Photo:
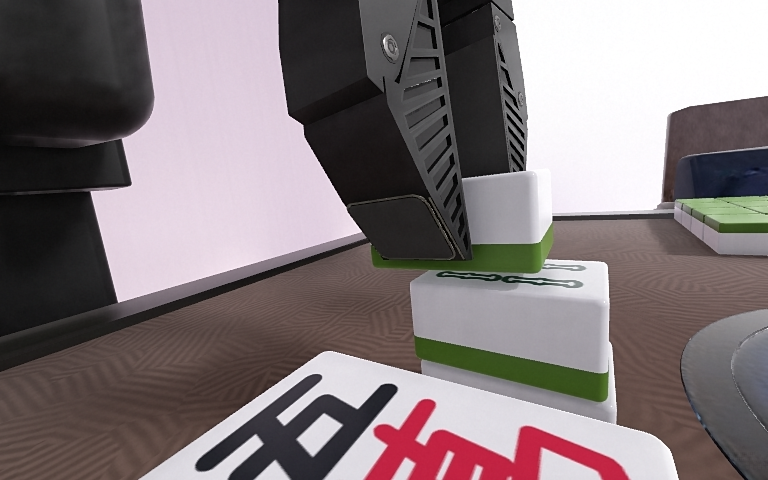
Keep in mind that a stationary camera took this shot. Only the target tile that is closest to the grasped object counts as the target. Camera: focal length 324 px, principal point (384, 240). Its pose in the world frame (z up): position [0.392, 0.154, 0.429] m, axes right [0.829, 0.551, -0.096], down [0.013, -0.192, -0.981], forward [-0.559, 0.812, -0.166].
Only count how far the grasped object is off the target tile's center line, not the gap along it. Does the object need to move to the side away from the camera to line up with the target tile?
No

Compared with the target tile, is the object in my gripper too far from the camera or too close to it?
It's too far from the camera.

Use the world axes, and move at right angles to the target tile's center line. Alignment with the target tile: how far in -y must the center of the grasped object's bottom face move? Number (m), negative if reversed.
0.0017

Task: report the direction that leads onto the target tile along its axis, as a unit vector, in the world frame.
[0.00, 0.00, -1.00]

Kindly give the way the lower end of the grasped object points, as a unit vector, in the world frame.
[0.02, 0.01, -1.00]

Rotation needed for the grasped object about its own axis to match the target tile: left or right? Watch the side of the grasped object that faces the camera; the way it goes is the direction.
Left

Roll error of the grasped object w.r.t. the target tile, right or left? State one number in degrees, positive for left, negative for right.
-2

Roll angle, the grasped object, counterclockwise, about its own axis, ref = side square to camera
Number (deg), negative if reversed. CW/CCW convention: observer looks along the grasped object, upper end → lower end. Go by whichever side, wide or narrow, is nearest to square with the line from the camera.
-19

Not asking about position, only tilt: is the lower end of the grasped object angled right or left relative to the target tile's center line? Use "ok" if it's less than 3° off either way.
ok

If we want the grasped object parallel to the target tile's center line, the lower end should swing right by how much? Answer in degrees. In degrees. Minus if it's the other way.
-1

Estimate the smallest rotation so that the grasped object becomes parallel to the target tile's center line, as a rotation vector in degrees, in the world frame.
[-1, 1, 0]

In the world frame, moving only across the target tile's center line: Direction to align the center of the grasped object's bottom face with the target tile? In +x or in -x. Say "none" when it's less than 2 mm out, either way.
+x
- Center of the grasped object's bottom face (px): (463, 256)
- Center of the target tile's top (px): (507, 271)
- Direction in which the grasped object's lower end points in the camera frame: [0.12, 0.98, 0.16]
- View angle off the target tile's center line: 74°
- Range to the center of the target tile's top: 10.4 cm

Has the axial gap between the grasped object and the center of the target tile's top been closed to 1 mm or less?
No
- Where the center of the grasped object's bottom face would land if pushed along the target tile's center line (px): (464, 266)
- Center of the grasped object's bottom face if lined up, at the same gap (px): (507, 260)
